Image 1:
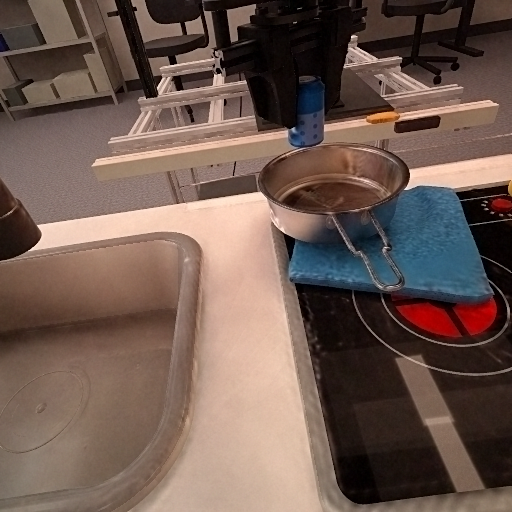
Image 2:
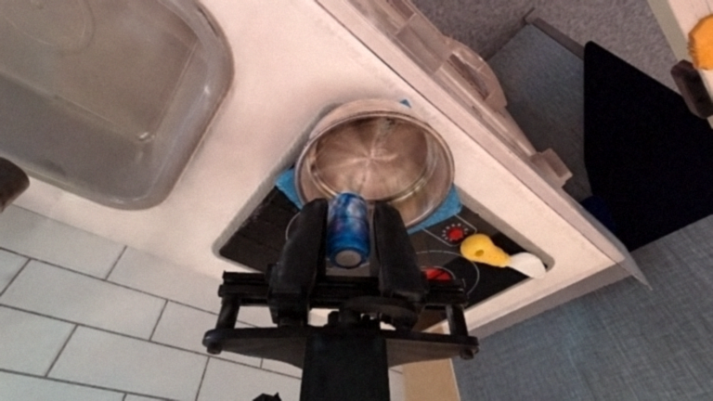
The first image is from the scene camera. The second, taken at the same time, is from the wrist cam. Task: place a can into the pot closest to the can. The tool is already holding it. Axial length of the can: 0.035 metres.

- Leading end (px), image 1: (306, 140)
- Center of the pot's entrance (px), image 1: (330, 172)
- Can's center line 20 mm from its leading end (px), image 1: (305, 106)
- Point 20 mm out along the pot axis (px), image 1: (330, 143)
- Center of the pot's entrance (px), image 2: (373, 184)
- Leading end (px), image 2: (348, 206)
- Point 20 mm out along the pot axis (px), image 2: (375, 206)
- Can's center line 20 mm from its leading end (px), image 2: (348, 234)
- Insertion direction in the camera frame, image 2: [-0.02, -0.68, 0.73]
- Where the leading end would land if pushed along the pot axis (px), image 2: (348, 176)
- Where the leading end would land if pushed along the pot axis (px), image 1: (307, 179)

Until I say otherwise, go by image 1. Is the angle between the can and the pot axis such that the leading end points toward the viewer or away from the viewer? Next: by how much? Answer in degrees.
1 degree away

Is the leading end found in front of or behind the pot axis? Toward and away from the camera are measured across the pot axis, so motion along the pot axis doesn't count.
In front

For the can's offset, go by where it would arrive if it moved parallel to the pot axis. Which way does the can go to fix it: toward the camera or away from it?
Away from the camera, 8.0 mm.

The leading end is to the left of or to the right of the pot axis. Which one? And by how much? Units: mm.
14.9 mm left

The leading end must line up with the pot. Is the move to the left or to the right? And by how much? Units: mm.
14.9 mm right

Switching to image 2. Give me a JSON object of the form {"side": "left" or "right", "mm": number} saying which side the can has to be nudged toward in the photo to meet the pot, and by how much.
{"side": "right", "mm": 15.3}
